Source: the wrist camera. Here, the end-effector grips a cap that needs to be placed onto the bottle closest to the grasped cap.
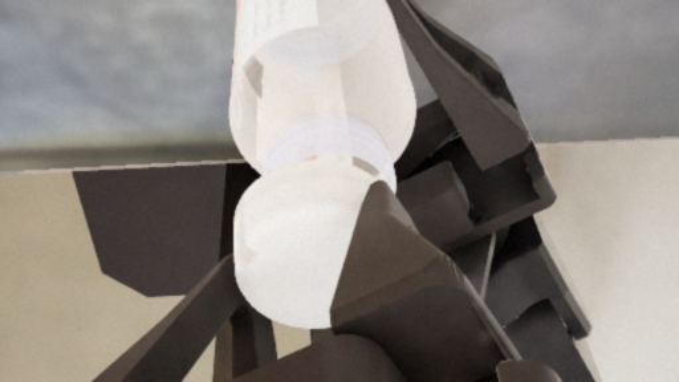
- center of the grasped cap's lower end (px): (315, 221)
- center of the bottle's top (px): (330, 202)
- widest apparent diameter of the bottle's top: 130 px
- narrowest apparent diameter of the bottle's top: 98 px
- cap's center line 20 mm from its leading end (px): (318, 276)
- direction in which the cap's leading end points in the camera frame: [-0.06, -0.62, 0.78]
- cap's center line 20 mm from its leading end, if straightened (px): (319, 276)
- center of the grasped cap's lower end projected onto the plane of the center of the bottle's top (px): (314, 203)
